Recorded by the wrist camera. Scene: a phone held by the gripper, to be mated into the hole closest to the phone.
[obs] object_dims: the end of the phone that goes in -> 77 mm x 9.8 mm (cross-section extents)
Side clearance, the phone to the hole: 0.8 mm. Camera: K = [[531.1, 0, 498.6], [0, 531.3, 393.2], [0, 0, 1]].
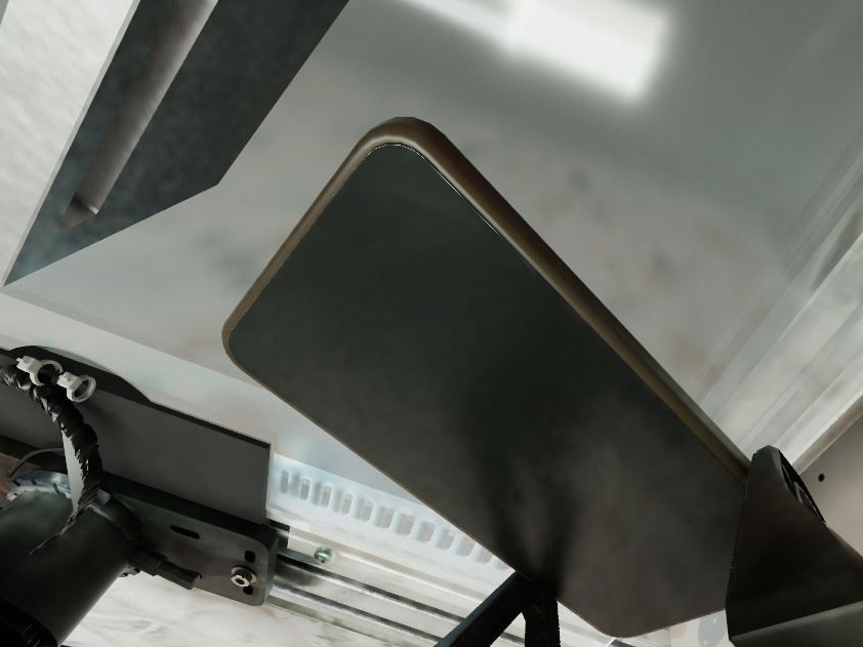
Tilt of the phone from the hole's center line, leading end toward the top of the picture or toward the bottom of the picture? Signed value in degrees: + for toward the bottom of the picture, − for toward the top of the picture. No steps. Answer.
3

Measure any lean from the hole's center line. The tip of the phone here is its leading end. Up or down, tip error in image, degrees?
Down 3°

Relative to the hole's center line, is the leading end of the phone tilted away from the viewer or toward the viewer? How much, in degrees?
Away, 1°

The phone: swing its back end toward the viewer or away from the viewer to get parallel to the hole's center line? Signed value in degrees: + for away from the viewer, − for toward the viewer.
1

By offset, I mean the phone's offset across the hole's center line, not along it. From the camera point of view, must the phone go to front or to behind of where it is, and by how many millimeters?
To front, 5.7 mm

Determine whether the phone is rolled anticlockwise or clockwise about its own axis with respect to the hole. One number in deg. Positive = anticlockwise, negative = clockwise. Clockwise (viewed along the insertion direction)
1
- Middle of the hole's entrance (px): (149, 88)
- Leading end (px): (289, 236)
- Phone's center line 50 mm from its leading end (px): (462, 385)
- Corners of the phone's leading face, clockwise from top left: (372, 119), (389, 109), (233, 315), (212, 334)
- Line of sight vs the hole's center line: 70°
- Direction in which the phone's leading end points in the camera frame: [-0.70, -0.62, -0.34]
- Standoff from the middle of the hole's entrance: 32.3 mm
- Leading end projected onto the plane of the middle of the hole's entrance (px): (152, 104)
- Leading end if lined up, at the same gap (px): (293, 228)
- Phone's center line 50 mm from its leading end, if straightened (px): (453, 393)
